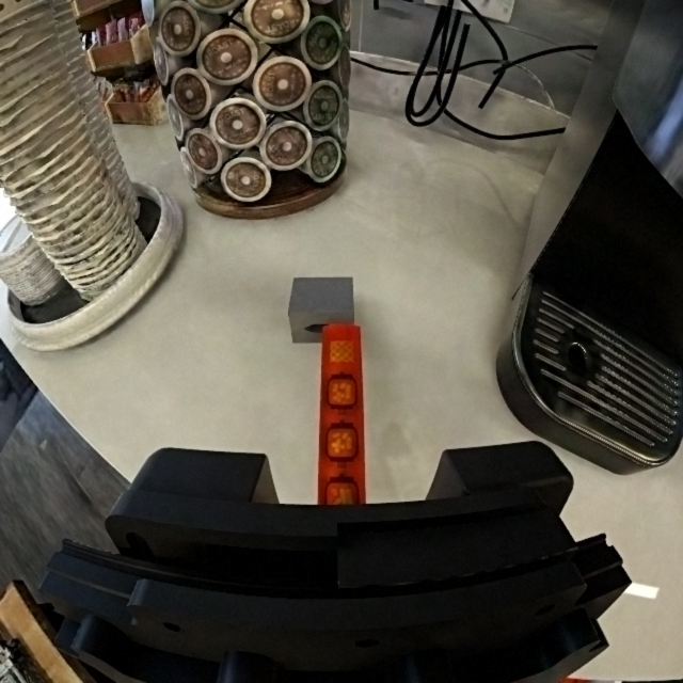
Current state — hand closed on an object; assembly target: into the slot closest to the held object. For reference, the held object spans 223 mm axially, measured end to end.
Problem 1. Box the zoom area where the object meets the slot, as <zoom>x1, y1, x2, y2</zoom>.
<zoom>210, 260, 440, 490</zoom>
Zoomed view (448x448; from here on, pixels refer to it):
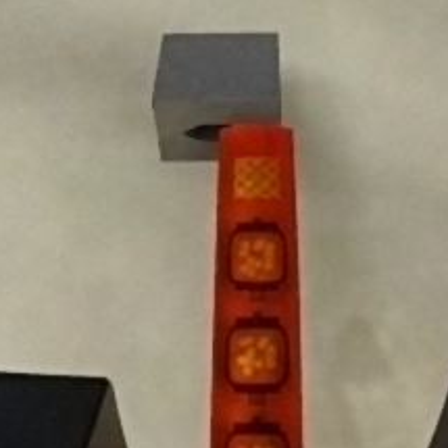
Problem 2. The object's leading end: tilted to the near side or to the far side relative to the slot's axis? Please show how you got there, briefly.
If it were straight, the object would be seen about 44° from end-on
It's seen about 55° from end-on
Its tail end leans 55 - 44 = 11° to the far side, so its leading end points to the near side
Answer: near side
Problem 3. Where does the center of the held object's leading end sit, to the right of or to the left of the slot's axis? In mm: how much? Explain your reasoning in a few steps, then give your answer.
Leading end at (255, 128), slot at (220, 132)
Gap along the axis ≈ 7.3 mm
Pushed straight in, it lands at (255, 111)
Its miss has a component of 34.6 px right
Scale that way ≈ 3.19 px/mm
Offset = 34.6 / 3.19 = 10.8 mm
Answer: right, 10.8 mm
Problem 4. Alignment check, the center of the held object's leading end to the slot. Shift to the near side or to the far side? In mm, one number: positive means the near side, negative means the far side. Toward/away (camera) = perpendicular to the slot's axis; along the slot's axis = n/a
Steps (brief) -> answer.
Leading end at (255, 128), slot at (220, 132)
Gap along the axis ≈ 7.3 mm
Pushed straight in, it lands at (255, 111)
Its miss has a component of 22.1 px to the near side
Scale that way ≈ 2.3 px/mm
Offset = 22.1 / 2.3 = 9.6 mm
Answer: -9.6
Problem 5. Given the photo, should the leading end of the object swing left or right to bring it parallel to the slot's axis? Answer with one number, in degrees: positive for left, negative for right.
-1
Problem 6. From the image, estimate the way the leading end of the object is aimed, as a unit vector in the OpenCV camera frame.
[0.00, -0.84, 0.54]
